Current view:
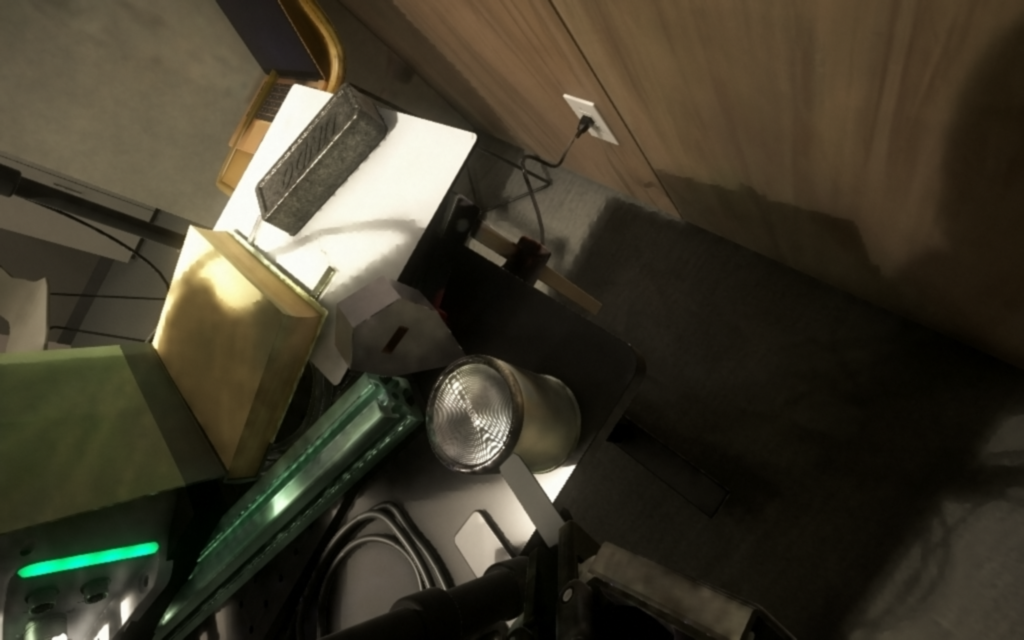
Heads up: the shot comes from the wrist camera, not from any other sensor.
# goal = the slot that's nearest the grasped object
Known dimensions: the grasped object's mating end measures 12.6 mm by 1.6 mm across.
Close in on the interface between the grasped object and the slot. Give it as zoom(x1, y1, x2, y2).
zoom(260, 230, 590, 560)
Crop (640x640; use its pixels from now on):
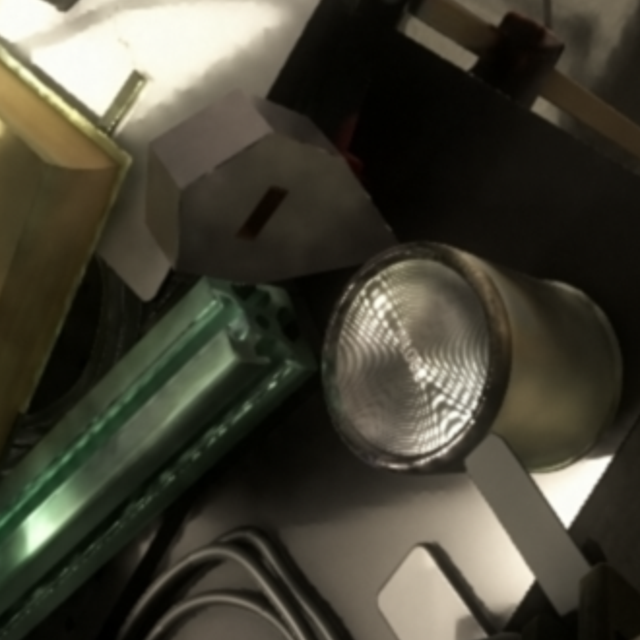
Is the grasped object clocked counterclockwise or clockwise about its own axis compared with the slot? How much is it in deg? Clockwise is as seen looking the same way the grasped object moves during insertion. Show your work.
Across its leading end, its midline runs from (462, 460) to (494, 429)
Matched to the slot, that would run from (463, 460) to (493, 429)
So it's rolled about 2° clockwise
Final answer: 2° clockwise
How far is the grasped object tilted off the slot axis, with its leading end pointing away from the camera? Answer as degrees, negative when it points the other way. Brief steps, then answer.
If it were straight, the grasped object would be seen about 67° from end-on
It's seen about 71° from end-on
Its rear end leans 71 - 67 = 4° farther from the camera, so its leading end points closer to the camera
Final answer: -4
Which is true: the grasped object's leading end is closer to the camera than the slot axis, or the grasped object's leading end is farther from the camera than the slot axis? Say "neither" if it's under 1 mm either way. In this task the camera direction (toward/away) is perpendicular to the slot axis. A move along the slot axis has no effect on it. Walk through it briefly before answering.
Leading end at (478, 445), slot at (262, 213)
Gap along the axis ≈ 106.7 mm
Pushed straight in, it lands at (277, 189)
Its miss has a component of 10.7 px closer to the camera
Scale that way ≈ 2.22 px/mm
Offset = 10.7 / 2.22 = 4.8 mm
Final answer: Closer
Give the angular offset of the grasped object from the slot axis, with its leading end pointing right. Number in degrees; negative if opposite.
3
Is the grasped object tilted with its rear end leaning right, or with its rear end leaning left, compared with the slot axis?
Left
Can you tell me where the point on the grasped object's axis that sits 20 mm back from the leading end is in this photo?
(526, 514)
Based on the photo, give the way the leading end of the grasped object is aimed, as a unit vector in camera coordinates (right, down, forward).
[-0.56, -0.64, 0.52]
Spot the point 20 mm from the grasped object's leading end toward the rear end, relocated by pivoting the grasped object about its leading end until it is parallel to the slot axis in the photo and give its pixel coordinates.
(529, 510)
